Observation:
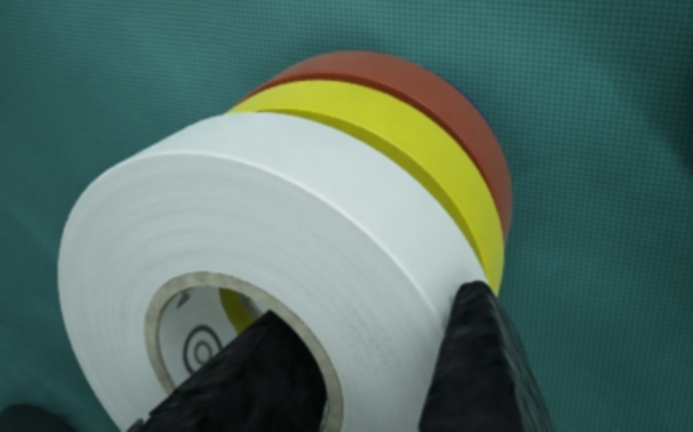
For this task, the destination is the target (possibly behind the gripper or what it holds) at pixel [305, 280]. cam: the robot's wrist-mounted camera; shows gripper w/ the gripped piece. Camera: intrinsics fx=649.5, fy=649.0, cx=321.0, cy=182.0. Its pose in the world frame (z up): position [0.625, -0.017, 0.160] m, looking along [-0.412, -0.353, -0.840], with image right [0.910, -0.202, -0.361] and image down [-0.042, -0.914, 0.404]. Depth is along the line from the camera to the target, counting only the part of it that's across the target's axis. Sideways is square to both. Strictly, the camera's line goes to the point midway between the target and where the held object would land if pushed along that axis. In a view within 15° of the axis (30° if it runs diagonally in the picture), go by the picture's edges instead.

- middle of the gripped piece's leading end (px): (291, 309)
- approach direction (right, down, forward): [0.36, -0.40, 0.84]
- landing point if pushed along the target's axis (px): (322, 266)
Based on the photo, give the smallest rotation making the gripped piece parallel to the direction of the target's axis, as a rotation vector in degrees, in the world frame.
[1, 4, 0]
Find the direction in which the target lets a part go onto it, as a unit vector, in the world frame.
[0.00, 0.00, -1.00]
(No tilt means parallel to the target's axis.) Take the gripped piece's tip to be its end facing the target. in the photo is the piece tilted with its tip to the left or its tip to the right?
right
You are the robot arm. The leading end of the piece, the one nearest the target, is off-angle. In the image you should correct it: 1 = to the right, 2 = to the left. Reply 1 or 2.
2
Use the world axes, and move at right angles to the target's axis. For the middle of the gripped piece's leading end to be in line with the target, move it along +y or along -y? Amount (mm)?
-y, 4 mm
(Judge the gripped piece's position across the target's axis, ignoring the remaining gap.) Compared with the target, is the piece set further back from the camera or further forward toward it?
Further forward
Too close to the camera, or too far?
Too close.
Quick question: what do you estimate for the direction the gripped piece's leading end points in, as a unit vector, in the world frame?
[0.07, -0.02, -1.00]
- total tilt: 4°
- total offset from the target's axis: 6 mm
